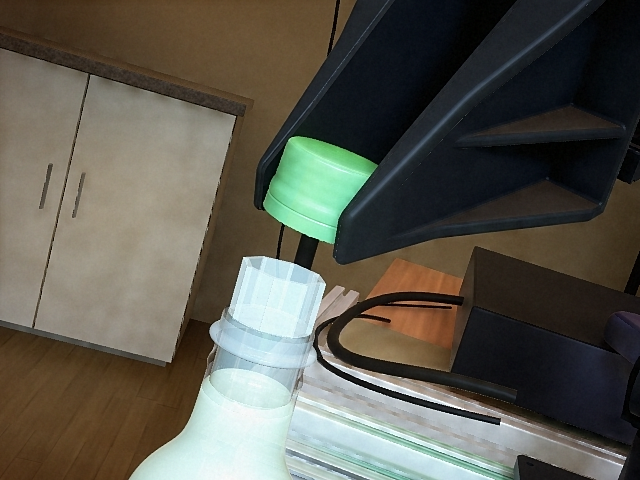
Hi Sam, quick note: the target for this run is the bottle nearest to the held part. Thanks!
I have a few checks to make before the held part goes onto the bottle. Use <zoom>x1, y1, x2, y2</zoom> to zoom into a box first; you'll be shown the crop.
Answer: <zoom>190, 120, 400, 330</zoom>
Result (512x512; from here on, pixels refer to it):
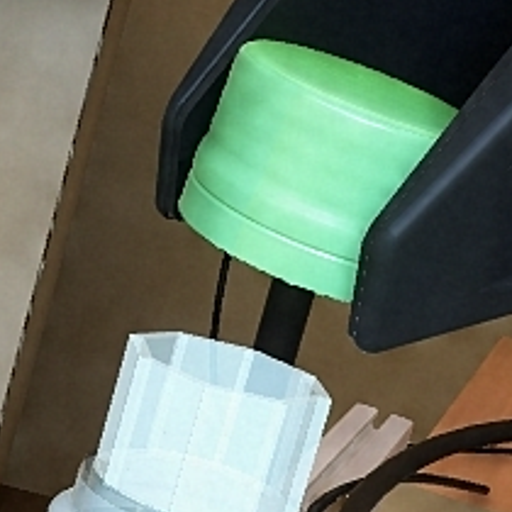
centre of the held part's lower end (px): (305, 250)
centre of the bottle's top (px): (230, 366)
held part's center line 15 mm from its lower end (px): (362, 104)
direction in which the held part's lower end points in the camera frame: [-0.35, 0.89, 0.28]
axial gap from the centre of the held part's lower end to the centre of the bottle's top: 13.2 mm
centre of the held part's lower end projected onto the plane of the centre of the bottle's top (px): (267, 380)
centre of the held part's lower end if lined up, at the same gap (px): (267, 237)

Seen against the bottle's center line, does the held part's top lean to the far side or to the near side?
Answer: near side

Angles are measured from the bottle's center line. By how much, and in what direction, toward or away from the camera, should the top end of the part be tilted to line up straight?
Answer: 6° away from the camera

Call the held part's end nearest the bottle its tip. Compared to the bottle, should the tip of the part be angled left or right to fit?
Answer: Right.
